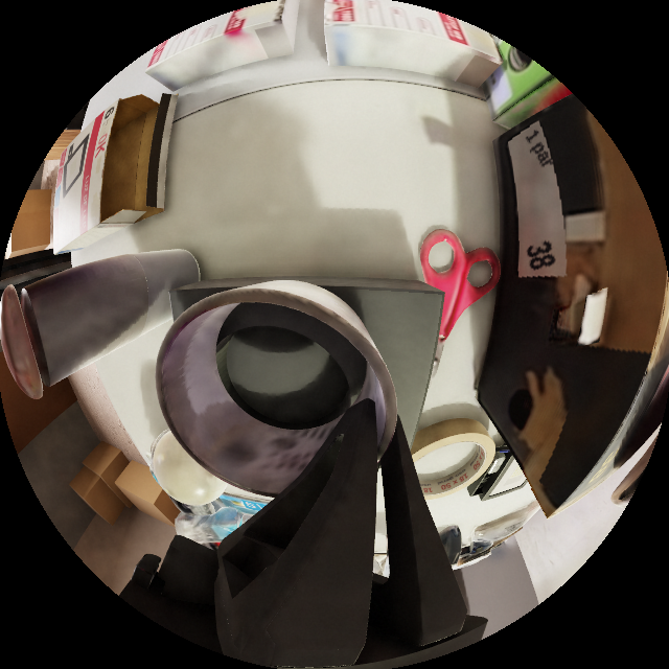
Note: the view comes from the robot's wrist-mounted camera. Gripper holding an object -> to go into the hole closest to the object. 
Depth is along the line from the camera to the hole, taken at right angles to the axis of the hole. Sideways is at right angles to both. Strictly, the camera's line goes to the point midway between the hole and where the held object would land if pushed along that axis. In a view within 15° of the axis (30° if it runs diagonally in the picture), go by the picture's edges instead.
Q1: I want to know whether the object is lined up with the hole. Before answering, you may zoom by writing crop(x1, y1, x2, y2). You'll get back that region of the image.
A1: crop(130, 100, 540, 510)
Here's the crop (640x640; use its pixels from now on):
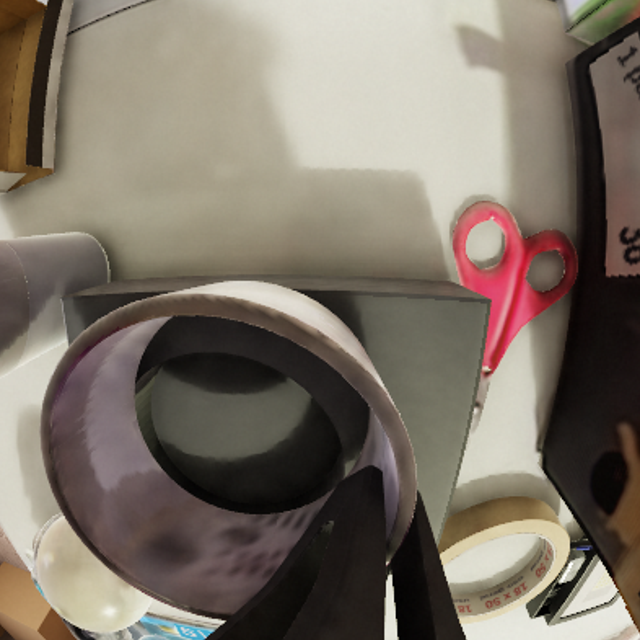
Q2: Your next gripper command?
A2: Swing the object's tail end 5.2 deg away from the viewer, pivoting on its leading end. Shift the object 24.2 mm away from the viewer. Then guide it straight in.
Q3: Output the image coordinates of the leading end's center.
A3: (245, 417)
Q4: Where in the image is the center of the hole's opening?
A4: (224, 465)
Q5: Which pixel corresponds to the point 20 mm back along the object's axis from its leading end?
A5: (232, 450)
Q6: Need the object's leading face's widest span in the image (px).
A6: 260
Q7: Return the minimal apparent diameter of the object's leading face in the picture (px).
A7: 235
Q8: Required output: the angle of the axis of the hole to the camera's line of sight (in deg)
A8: 40.0
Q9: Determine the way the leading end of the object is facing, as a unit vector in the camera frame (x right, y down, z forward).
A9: [-0.01, -0.28, 0.96]
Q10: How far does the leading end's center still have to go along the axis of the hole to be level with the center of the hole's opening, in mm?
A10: 4.5 mm
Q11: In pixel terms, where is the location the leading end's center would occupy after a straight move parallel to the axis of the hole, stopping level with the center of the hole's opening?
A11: (249, 410)
